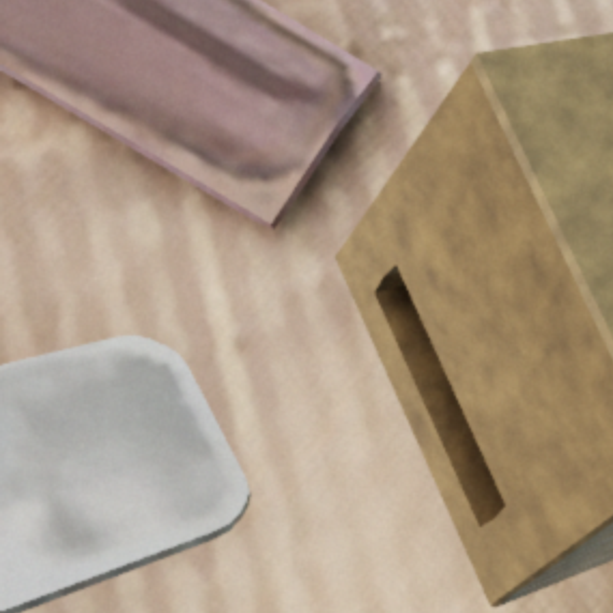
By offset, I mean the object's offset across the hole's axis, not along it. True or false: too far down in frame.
False
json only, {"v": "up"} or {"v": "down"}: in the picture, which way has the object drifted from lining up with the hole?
{"v": "up"}
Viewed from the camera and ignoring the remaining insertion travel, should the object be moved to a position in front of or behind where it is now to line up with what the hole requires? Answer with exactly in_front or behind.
behind
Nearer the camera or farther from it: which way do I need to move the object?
Farther from it.
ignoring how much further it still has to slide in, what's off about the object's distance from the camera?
it's too close
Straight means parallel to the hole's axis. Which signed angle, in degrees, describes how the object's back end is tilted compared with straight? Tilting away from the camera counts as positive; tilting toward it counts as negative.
+4°
